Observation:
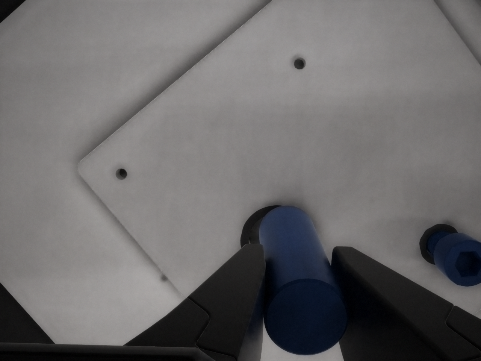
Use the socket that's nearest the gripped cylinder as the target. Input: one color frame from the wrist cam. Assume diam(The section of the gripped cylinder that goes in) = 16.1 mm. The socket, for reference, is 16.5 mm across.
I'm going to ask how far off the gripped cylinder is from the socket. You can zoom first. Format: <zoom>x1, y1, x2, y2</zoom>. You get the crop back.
<zoom>180, 90, 400, 310</zoom>
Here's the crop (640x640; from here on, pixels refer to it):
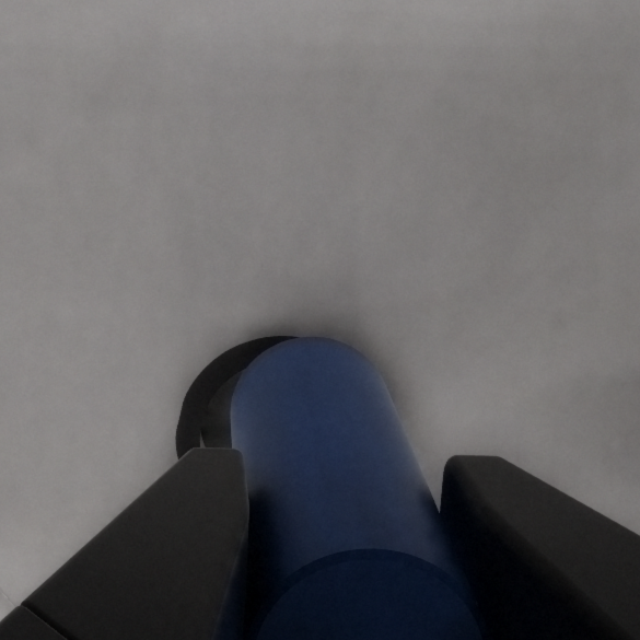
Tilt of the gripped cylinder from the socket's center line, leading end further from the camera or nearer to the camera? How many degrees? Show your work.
If it were straight, the gripped cylinder would be seen about 15° from end-on
It's seen about 19° from end-on
Its rear end leans 19 - 15 = 4° further from the camera, so its leading end points nearer to the camera
Answer: 4 deg nearer
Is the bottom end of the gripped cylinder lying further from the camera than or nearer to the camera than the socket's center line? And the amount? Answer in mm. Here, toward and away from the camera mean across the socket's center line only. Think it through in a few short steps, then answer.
Leading end at (309,411), socket at (280,439)
Gap along the axis ≈ 3.9 mm
Pushed straight in, it lands at (306,402)
Its miss has a component of 29.6 px nearer to the camera
Scale that way ≈ 9.41 px/mm
Offset = 29.6 / 9.41 = 3.1 mm
Answer: 3.1 mm nearer
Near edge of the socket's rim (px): (260,362)
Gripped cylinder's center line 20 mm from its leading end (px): (329,487)
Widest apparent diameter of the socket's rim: 161 px
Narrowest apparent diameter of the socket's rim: 155 px
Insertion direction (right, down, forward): [0.02, -0.14, 0.99]
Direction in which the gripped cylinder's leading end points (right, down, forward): [0.01, -0.22, 0.98]
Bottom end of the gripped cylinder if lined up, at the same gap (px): (282,449)
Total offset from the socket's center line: 4.8 mm
